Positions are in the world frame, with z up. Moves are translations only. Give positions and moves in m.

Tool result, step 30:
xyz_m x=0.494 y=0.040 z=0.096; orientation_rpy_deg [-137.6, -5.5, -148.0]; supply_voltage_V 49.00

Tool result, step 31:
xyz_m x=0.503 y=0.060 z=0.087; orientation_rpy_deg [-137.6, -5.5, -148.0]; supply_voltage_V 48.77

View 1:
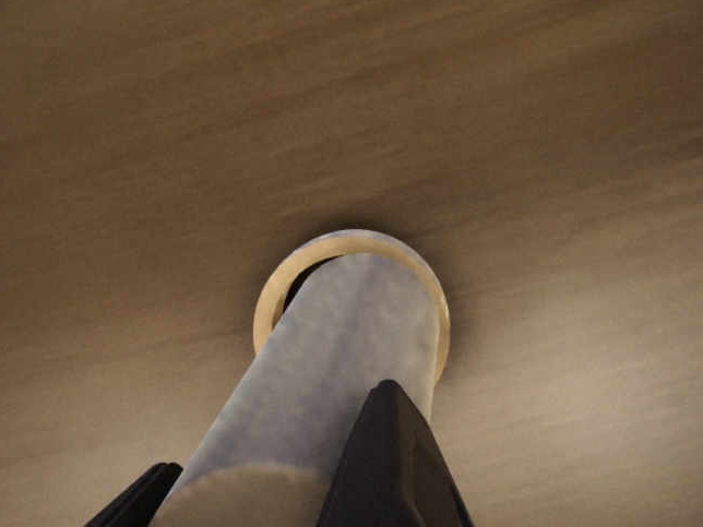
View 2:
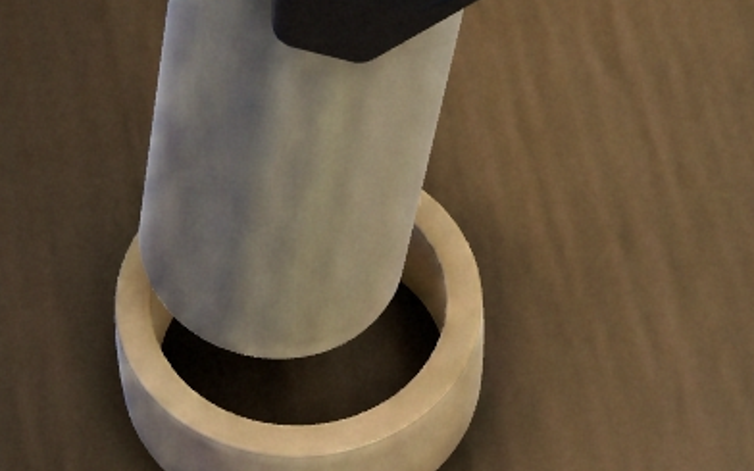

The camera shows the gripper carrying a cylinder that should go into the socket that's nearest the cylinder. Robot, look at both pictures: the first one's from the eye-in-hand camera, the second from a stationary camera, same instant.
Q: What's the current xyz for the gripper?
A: x=0.503 y=0.060 z=0.087
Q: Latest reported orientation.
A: [-137.6, -5.5, -148.0]
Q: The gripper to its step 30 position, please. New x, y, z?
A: x=0.494 y=0.040 z=0.096
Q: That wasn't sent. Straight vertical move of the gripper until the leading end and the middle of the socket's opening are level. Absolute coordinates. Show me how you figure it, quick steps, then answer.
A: Now at x=0.503 y=0.060 z=0.087
Move by x=0.000 y=0.000 z=-0.005
x: 0.503 + 0.000 = 0.503
y: 0.060 + 0.000 = 0.060
z: 0.087 - 0.005 = 0.082
Final answer: x=0.503 y=0.060 z=0.082
